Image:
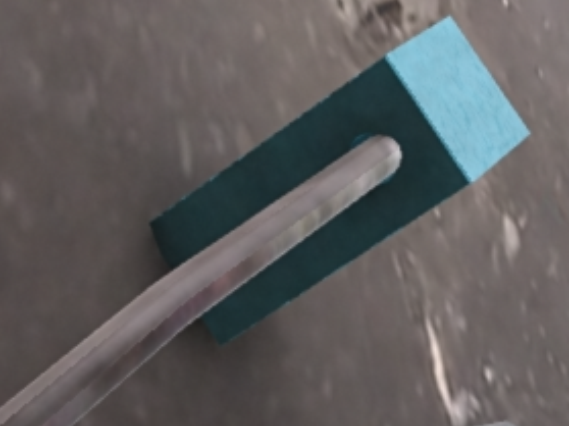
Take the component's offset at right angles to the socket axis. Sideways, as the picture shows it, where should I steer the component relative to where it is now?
Further left
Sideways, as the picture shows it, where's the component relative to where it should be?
Too far right
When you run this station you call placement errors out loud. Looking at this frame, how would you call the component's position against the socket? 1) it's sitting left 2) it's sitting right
2
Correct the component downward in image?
Yes
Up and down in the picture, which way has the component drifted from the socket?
Up
